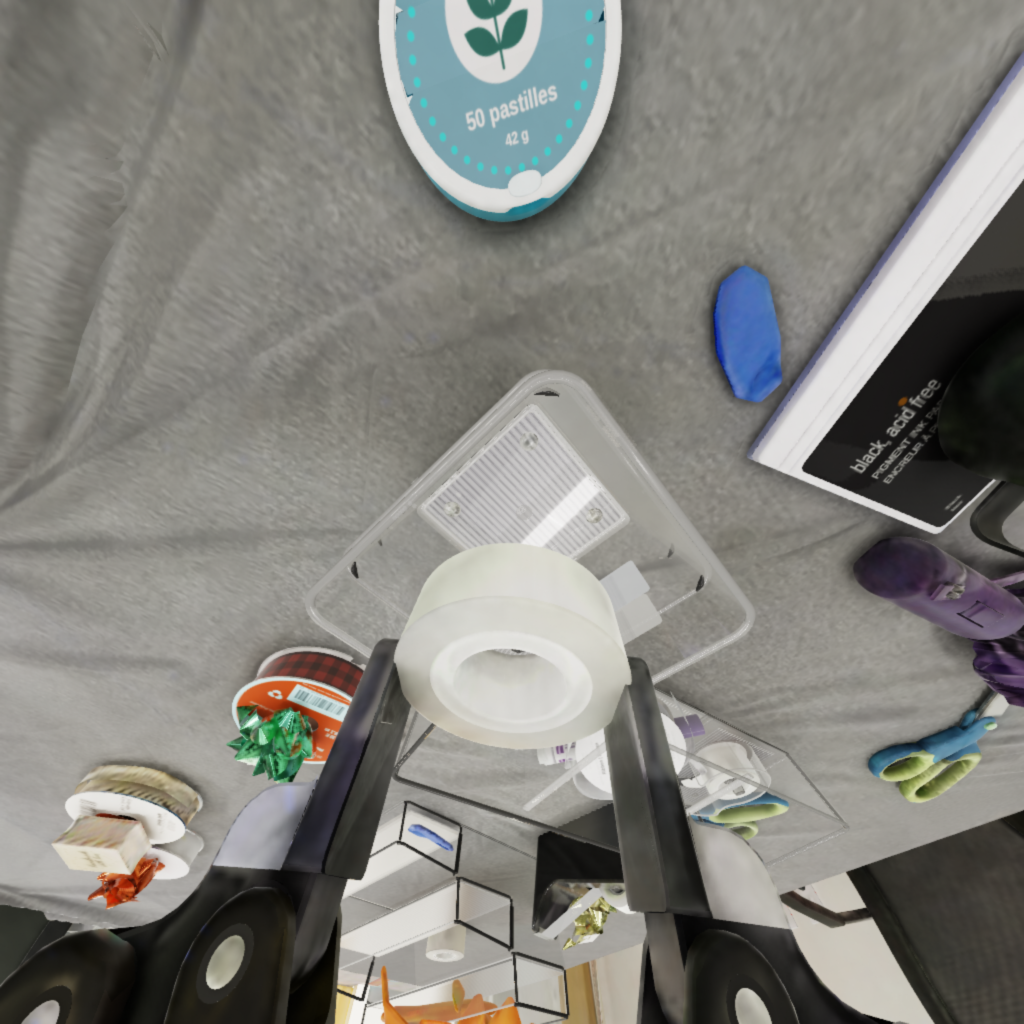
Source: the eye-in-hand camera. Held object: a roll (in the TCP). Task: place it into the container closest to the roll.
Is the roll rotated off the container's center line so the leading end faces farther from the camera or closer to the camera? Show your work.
If it were straight, the roll would be seen about 44° from end-on
It's seen about 48° from end-on
Its rear end leans 48 - 44 = 4° farther from the camera, so its leading end points closer to the camera
Answer: Closer

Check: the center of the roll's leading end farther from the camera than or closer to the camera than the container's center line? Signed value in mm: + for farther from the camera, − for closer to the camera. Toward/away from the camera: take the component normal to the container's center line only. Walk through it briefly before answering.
Leading end at (514, 622), container at (533, 616)
Gap along the axis ≈ 5.5 mm
Pushed straight in, it lands at (514, 609)
Its miss has a component of 8.8 px closer to the camera
Scale that way ≈ 2.62 px/mm
Offset = 8.8 / 2.62 = 3.4 mm
Answer: -3.4

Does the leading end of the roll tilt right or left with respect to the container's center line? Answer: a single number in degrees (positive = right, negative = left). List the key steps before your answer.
Leading end at (514, 622)
10 mm back along its center line: (511, 654)
If it were straight, that would be at (514, 652)
The difference has a component of 3.2 px left
At about 4.01 px/mm, that's 3.2 / 4.01 = 0.8 mm
Its rear end leans asin(0.8 / 10) = 5° that way, so its leading end points right
Answer: 5
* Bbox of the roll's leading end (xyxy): [419, 542, 613, 682]
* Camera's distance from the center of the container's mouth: 10.0 cm
